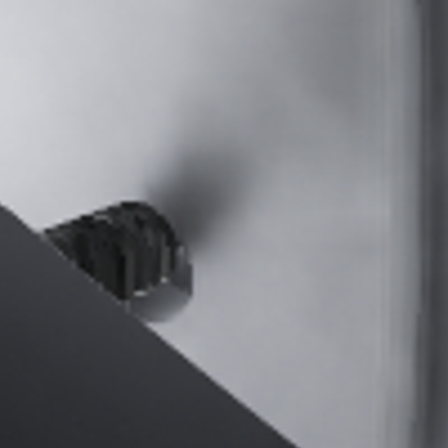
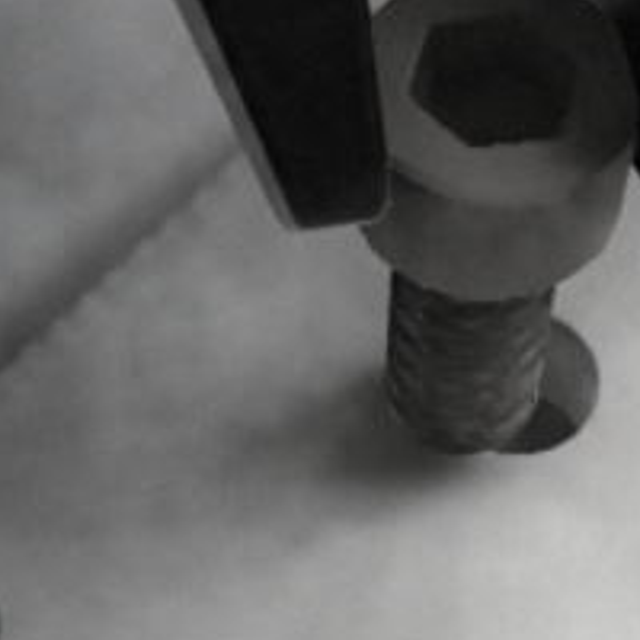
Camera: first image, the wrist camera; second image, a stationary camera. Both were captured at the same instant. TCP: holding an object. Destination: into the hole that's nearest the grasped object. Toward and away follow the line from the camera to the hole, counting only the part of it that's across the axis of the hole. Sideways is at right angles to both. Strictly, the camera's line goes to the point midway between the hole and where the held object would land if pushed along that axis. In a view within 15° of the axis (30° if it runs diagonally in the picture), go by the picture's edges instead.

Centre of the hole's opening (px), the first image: (148, 276)
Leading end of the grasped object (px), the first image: (138, 244)
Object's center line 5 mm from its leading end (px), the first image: (106, 258)
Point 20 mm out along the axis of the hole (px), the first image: (21, 342)
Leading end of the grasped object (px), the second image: (460, 389)
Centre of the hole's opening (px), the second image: (516, 379)
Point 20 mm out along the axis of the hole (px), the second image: (528, 166)
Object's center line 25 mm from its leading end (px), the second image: (489, 122)
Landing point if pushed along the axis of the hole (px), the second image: (460, 418)
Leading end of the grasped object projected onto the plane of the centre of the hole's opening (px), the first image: (156, 236)
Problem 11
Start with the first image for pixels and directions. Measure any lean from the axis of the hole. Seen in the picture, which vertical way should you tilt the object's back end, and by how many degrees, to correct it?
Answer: Down, 2.2°
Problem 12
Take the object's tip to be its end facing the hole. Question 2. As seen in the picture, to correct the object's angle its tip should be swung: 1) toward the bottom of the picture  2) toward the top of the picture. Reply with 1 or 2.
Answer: 2
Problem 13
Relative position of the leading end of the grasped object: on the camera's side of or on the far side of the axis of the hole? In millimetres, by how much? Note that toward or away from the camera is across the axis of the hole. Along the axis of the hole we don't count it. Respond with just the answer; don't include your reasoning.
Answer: Camera's side, 2.7 mm
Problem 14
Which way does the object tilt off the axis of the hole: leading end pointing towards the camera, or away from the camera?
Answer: Towards
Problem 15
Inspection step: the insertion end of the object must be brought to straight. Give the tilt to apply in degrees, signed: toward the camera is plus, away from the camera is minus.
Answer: -2.8°
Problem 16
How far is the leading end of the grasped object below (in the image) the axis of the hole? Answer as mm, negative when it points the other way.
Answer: -2.9
